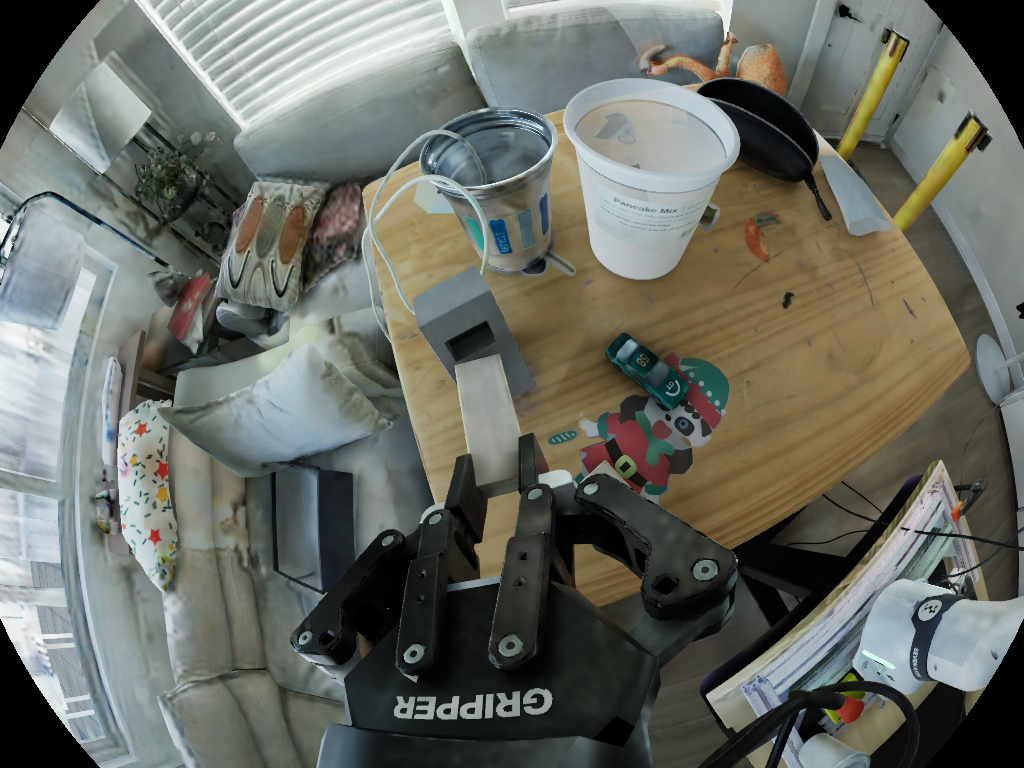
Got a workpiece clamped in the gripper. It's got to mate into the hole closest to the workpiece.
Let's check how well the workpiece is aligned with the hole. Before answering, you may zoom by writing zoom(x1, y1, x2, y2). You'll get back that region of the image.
zoom(390, 270, 630, 510)
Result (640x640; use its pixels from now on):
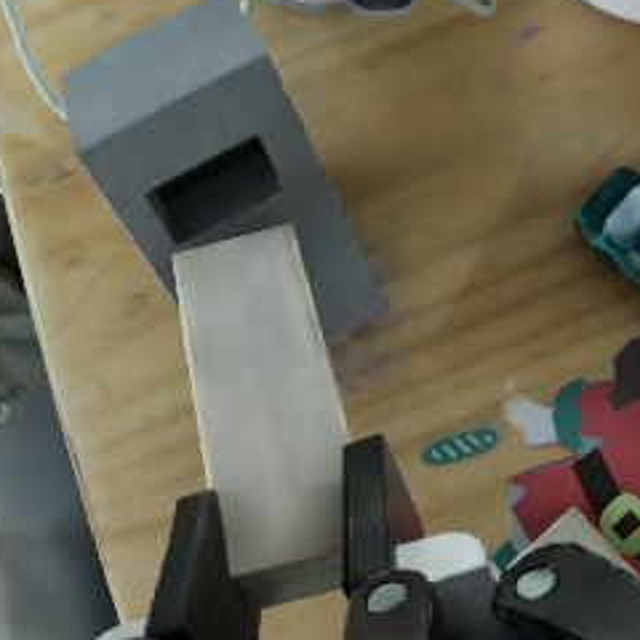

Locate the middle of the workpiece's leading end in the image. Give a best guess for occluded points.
(238, 261)

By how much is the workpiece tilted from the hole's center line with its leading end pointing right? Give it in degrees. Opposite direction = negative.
7

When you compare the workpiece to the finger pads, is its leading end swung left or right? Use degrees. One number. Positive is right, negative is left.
-4

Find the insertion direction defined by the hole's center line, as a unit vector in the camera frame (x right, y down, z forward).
[-0.29, -0.59, 0.75]

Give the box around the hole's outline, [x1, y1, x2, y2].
[143, 133, 285, 246]

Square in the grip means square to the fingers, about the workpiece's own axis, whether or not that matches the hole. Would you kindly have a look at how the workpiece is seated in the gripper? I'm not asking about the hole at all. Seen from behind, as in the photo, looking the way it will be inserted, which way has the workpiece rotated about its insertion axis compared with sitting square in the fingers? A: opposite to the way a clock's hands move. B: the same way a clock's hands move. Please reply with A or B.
B

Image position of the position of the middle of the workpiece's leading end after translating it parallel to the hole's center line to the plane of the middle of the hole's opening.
(228, 237)

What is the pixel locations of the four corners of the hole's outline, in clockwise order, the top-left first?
(143, 194), (256, 133), (285, 188), (176, 246)

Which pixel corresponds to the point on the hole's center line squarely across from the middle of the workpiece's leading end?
(225, 214)

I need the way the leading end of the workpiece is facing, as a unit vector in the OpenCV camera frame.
[-0.20, -0.72, 0.67]

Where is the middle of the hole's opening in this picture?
(215, 191)

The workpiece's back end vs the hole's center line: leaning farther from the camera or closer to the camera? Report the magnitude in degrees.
7° farther

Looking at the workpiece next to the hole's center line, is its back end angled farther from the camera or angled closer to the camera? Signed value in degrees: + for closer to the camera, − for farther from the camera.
-7

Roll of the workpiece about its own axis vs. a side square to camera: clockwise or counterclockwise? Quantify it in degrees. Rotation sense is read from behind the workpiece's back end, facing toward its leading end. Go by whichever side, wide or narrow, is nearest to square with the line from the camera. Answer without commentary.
4° counterclockwise

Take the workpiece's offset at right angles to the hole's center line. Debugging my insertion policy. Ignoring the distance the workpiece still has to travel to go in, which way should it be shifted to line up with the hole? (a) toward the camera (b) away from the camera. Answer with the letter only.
a

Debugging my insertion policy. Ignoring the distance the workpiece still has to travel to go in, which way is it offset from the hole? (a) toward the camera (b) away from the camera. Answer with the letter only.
b

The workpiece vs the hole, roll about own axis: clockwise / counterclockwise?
Clockwise

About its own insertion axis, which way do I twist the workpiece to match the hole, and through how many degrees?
Counterclockwise, through 11 degrees.
